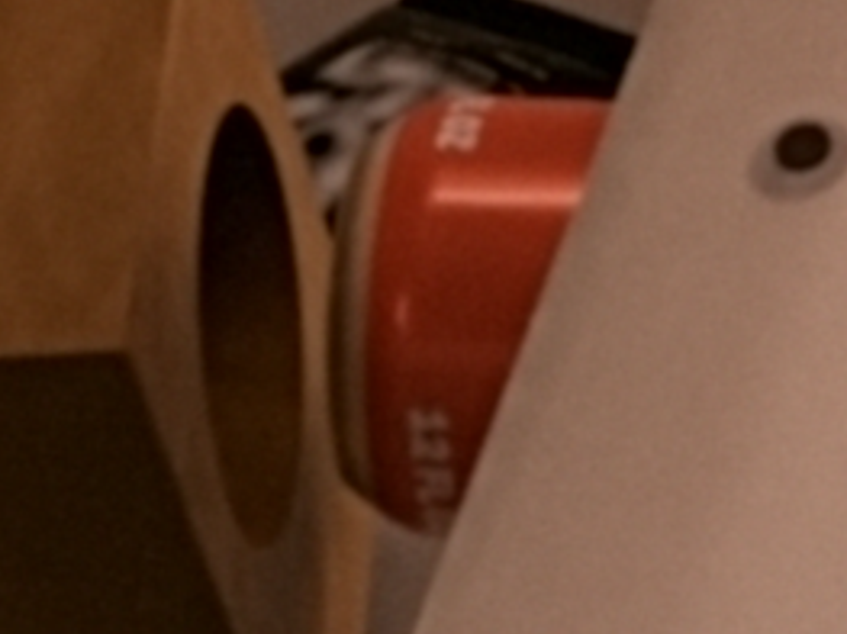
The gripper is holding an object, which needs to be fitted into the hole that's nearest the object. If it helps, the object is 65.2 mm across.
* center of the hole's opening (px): (252, 326)
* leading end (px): (360, 312)
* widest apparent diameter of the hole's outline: 449 px
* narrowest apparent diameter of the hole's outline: 104 px
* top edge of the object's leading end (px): (369, 130)
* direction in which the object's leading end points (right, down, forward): [-0.97, -0.05, 0.24]
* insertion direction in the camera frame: [-0.97, 0.06, 0.25]
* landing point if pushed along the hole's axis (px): (252, 318)
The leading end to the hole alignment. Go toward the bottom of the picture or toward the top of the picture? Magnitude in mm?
down, 1 mm
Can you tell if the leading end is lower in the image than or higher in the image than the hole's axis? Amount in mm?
higher, 1 mm
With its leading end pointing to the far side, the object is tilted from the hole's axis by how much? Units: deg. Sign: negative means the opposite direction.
-1
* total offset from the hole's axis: 1 mm
